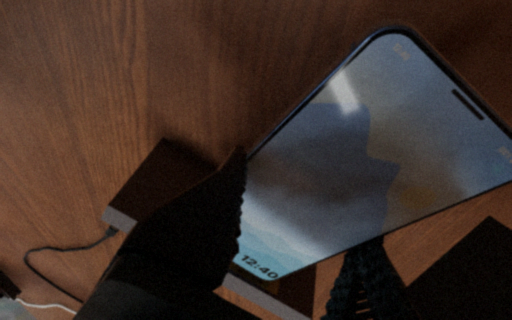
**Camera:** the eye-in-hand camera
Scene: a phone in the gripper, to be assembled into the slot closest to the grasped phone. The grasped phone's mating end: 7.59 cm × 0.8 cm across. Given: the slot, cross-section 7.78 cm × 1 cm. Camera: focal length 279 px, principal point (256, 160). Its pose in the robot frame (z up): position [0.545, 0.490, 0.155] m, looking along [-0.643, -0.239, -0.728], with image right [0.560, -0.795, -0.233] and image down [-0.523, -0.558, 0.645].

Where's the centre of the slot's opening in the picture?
(225, 256)
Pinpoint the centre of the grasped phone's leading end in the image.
(225, 252)
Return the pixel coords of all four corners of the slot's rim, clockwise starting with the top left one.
(180, 222), (270, 275), (267, 288), (173, 235)
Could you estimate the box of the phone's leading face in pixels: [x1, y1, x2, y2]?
[180, 222, 265, 281]
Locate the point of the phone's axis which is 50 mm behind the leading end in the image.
(269, 224)
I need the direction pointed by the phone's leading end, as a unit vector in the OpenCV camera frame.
[-0.56, 0.53, 0.64]
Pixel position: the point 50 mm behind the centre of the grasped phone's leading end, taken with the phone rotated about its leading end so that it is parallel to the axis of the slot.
(269, 224)
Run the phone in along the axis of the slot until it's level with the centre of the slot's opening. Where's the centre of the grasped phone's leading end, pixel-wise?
(220, 255)
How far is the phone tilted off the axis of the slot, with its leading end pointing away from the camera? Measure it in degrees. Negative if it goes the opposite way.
-0.3
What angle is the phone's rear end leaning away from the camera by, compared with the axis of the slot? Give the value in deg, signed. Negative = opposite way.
0.3
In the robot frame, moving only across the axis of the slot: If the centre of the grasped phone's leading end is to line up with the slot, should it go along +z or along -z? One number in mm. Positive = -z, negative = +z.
1.4
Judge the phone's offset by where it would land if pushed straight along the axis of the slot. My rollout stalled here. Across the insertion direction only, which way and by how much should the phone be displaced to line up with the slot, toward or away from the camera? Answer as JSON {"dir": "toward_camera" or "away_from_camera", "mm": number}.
{"dir": "away_from_camera", "mm": 3.4}
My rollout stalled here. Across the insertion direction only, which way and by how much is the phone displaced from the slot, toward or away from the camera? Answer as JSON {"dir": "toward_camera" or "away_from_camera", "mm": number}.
{"dir": "toward_camera", "mm": 3.4}
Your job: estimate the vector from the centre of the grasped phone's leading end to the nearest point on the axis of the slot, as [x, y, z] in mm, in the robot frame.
[0.0, -3.9, -1.4]
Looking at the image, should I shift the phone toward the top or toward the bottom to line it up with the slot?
Shift it toward the bottom of the image.
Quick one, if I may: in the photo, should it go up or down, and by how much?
Down, 2.4 mm
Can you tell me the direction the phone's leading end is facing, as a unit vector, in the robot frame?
[-1.00, 0.00, 0.01]
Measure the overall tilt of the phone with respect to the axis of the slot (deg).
0.4°
